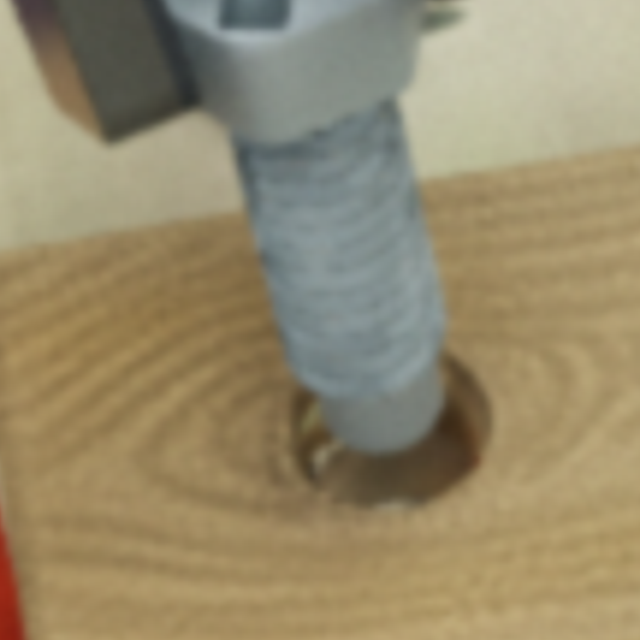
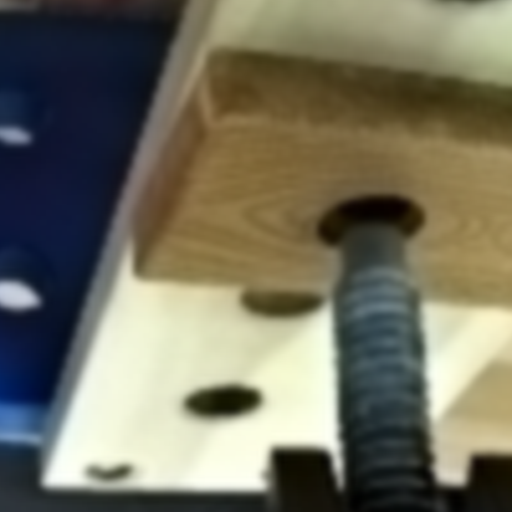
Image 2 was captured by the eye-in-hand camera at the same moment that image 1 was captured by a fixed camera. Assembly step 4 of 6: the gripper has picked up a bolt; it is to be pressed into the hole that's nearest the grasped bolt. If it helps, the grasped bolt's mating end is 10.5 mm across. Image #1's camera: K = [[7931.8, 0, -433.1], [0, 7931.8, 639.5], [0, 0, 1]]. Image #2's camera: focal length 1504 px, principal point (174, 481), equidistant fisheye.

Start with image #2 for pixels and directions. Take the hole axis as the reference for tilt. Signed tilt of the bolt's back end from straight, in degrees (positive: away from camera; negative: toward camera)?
-5°

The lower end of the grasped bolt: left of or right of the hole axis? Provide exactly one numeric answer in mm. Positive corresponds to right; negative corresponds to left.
-0.1
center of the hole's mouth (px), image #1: (387, 424)
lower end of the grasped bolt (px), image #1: (383, 406)
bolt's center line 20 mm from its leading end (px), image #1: (341, 233)
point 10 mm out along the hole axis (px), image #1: (380, 343)
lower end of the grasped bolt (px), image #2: (371, 238)
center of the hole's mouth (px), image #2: (370, 224)
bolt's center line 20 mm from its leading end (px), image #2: (381, 375)
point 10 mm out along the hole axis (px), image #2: (380, 292)
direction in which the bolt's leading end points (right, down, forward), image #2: [0.01, -0.91, 0.42]
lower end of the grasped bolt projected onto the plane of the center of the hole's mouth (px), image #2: (369, 223)
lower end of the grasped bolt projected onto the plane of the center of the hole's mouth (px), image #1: (384, 423)

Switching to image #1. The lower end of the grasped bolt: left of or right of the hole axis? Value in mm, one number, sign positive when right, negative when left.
-0.2

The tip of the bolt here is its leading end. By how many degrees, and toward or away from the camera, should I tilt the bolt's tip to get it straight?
2 degrees, away from the camera.

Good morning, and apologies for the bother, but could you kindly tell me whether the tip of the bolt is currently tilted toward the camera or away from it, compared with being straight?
Toward
